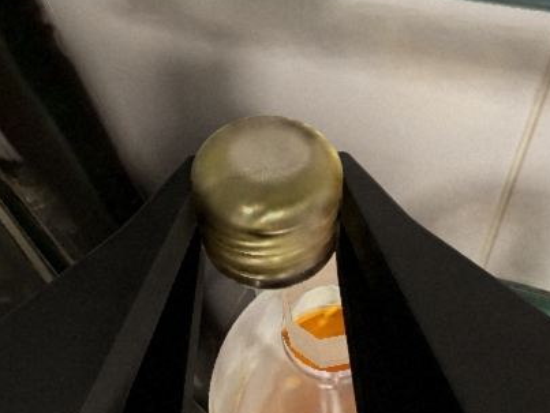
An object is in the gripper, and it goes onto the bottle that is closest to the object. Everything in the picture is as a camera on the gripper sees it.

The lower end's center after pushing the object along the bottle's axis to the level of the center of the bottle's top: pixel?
x=284, y=287
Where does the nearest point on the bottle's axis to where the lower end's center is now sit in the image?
x=321, y=230
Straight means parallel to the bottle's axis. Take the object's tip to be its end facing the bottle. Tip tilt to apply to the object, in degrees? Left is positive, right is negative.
-6°
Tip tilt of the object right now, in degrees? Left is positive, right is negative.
+6°
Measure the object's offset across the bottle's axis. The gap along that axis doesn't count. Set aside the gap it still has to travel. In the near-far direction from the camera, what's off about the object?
It's too far from the camera.
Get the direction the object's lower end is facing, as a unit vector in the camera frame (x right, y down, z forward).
[-0.01, 0.69, 0.72]
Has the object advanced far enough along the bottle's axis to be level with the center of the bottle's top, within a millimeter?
no
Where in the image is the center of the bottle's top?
x=327, y=295
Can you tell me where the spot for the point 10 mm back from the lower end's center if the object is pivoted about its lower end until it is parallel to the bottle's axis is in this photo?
x=264, y=195
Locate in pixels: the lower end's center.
x=270, y=222
